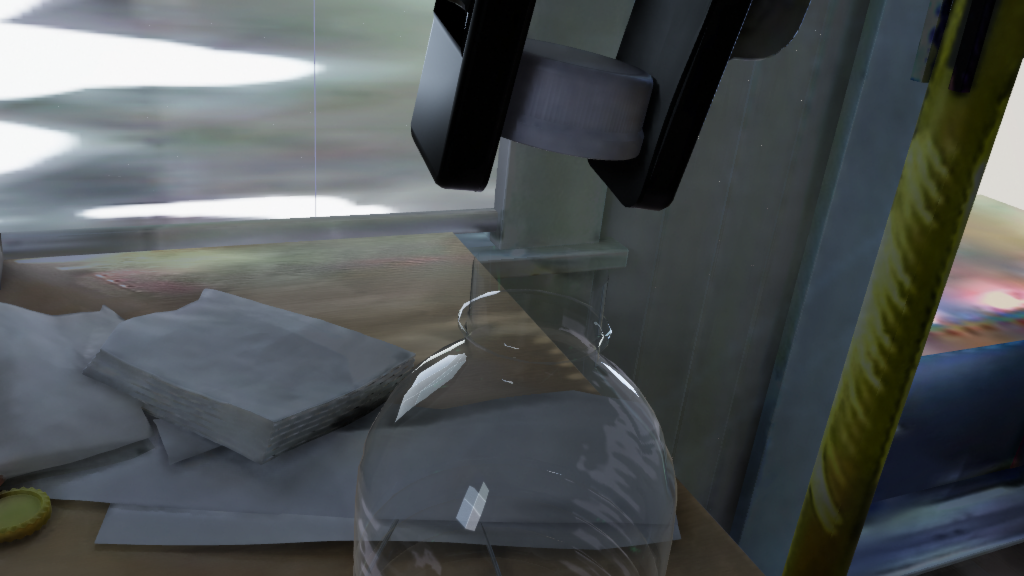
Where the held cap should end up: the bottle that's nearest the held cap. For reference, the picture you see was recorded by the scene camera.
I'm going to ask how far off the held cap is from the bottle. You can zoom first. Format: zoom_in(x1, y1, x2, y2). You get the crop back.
zoom_in(260, 30, 760, 530)
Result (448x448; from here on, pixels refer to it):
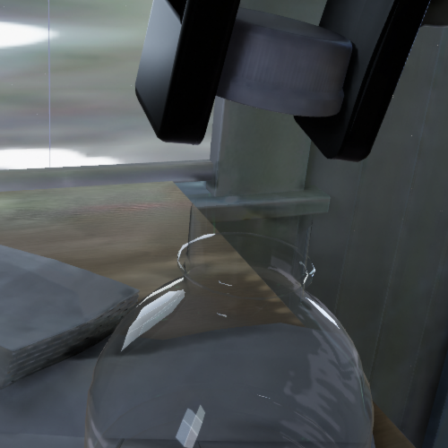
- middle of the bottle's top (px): (247, 257)
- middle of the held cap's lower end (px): (261, 91)
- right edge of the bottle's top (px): (316, 266)
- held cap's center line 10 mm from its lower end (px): (275, 34)
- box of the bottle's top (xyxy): [177, 228, 315, 291]
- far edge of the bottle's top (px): (250, 229)
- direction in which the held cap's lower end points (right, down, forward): [-0.21, 0.90, 0.38]
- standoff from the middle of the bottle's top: 33.9 mm
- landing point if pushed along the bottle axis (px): (242, 262)
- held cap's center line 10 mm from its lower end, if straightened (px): (268, 33)
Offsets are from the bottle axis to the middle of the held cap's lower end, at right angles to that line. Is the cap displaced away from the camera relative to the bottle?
No
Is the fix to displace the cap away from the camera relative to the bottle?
Yes
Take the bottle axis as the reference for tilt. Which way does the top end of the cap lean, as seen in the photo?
Right
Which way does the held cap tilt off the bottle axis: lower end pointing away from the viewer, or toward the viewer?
toward
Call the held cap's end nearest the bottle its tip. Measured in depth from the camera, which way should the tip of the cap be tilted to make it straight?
Away from the camera
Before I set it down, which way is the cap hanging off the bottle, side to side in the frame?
Left
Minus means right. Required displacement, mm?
-0.8 mm
